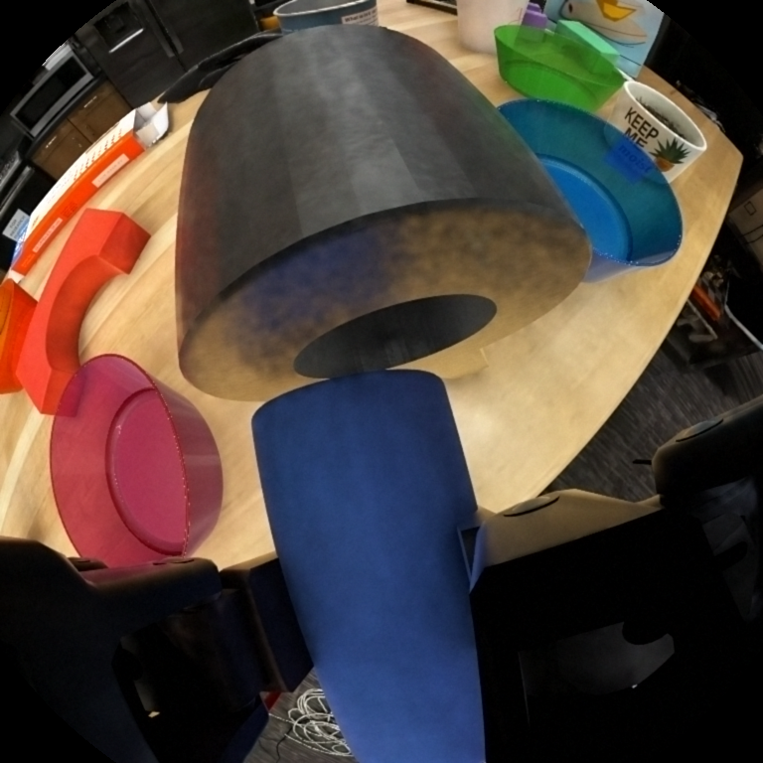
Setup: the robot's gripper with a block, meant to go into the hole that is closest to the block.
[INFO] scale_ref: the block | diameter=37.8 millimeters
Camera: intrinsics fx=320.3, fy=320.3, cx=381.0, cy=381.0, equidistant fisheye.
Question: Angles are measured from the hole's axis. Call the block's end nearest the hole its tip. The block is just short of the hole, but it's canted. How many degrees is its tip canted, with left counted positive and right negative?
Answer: -2°
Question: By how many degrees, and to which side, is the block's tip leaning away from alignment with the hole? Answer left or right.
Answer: 2 degrees, right
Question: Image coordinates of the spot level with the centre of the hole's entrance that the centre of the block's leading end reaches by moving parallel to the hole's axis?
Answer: (337, 366)
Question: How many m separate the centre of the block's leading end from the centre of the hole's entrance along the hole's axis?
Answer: 0.0078 m
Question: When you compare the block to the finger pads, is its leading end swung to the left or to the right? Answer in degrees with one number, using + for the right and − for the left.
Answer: 1
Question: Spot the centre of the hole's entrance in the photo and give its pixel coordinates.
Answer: (397, 344)
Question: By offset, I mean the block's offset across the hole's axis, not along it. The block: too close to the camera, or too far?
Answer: Too far
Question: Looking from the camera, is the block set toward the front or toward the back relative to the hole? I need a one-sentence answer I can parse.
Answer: It is set toward the back.
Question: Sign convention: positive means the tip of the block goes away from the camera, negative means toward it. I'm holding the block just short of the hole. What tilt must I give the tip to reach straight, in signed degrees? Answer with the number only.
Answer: -7
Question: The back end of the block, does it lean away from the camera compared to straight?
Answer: No
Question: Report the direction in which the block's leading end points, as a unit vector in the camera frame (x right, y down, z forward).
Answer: [-0.23, -0.93, 0.28]
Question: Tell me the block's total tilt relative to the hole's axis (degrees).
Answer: 7
